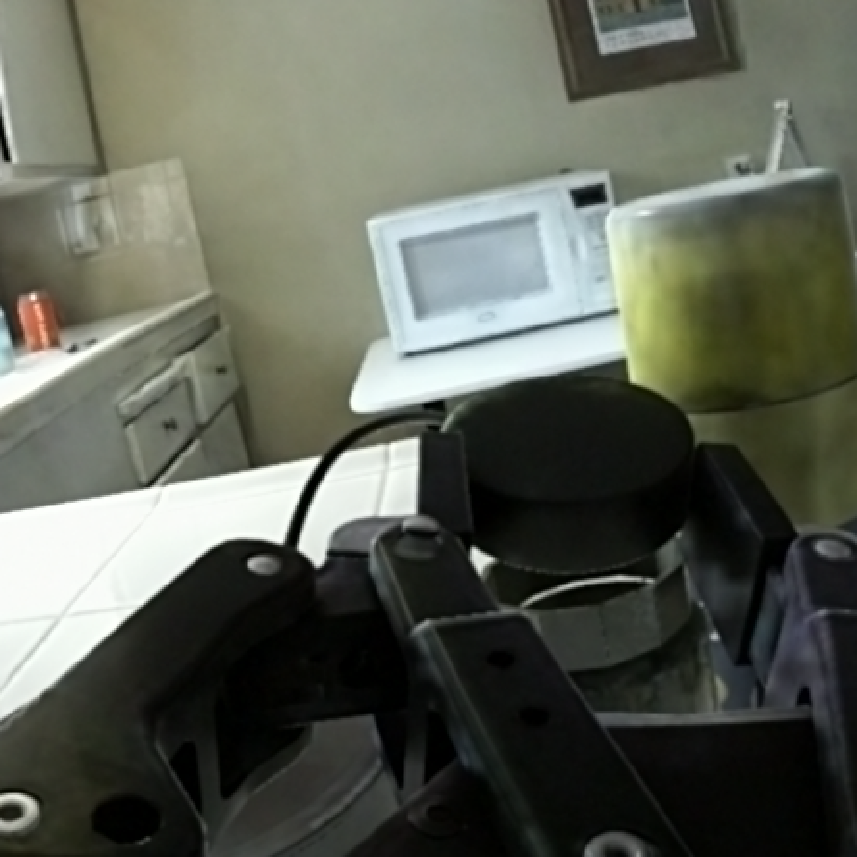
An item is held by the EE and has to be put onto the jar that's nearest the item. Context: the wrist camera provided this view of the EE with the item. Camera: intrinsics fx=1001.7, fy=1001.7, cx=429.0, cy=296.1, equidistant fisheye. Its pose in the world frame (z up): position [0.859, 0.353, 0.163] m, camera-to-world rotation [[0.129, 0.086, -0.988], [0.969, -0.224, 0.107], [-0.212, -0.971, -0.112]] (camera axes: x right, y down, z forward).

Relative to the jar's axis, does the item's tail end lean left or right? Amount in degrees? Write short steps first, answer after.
Lower end at (567, 499)
10 mm back along its center line: (567, 452)
If it were straight, that would be at (557, 446)
The difference has a component of 8.3 px right
At about 5.7 px/mm, that's 8.3 / 5.7 = 1.5 mm
Its tail end leans asin(1.5 / 10) = 9° that way, so its lower end points left
So: right, 9 degrees

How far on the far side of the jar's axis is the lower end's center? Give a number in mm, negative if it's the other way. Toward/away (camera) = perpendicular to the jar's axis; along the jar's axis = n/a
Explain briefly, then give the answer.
Lower end at (567, 499), jar at (580, 564)
Gap along the axis ≈ 12.1 mm
Pushed straight on, it lands at (579, 559)
Its miss has a component of 5.0 px farther from the camera
Scale that way ≈ 2.14 px/mm
Offset = 5.0 / 2.14 = 2.3 mm
So: +2.3

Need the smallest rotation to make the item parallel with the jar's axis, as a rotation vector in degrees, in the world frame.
[5, -17, 0]

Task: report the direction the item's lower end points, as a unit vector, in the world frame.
[-0.30, -0.09, -0.95]

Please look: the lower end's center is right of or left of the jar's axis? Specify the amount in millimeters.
0.0 mm

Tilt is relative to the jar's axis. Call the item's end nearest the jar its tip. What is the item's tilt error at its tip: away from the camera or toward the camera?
The tip is off by 16° away from the camera.
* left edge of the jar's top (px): (475, 584)
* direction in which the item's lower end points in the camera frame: [0.08, 0.92, 0.39]
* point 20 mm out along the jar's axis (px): (560, 461)
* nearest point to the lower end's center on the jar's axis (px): (568, 503)
